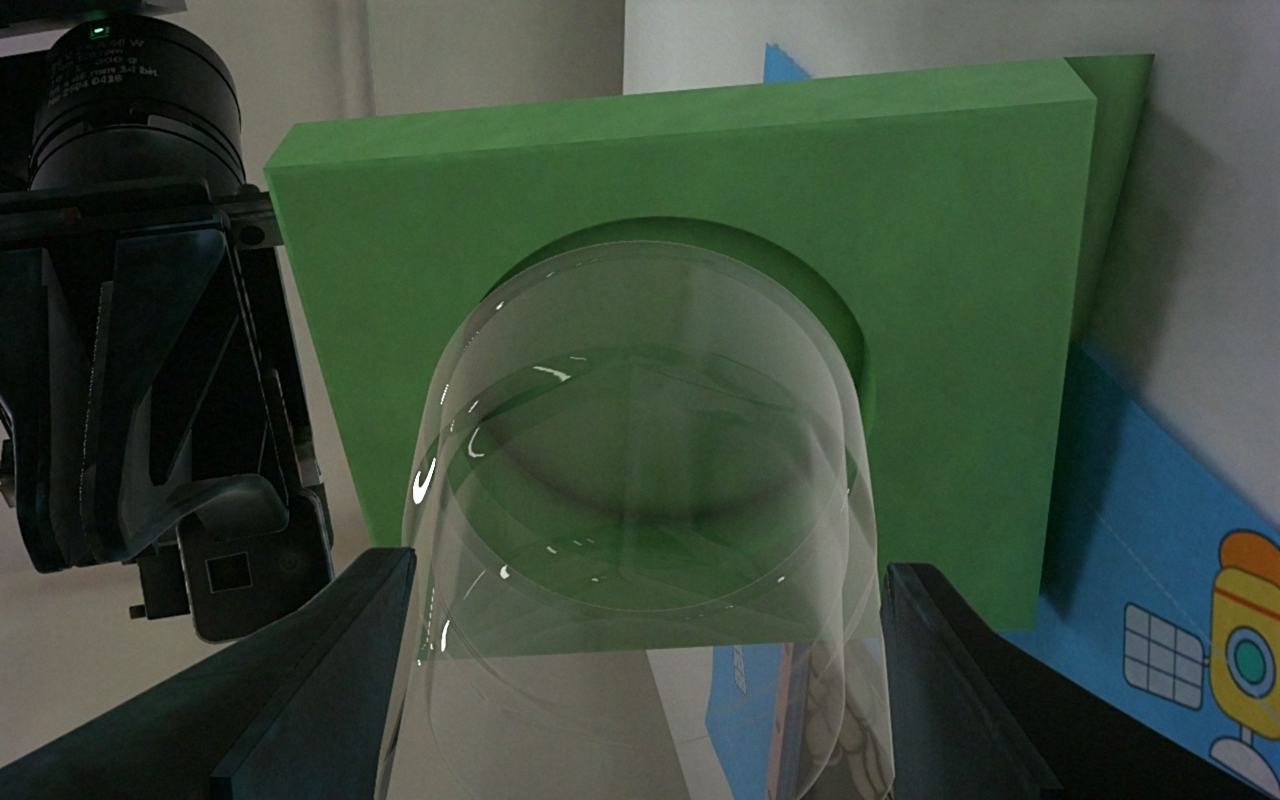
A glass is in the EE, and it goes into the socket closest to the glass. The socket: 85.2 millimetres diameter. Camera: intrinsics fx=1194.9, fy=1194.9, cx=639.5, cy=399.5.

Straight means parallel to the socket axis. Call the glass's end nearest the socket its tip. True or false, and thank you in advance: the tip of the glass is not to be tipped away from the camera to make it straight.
True
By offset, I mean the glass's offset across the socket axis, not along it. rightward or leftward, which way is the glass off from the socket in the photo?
leftward
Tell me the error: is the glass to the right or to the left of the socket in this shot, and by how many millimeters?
To the left, 3.7 millimeters
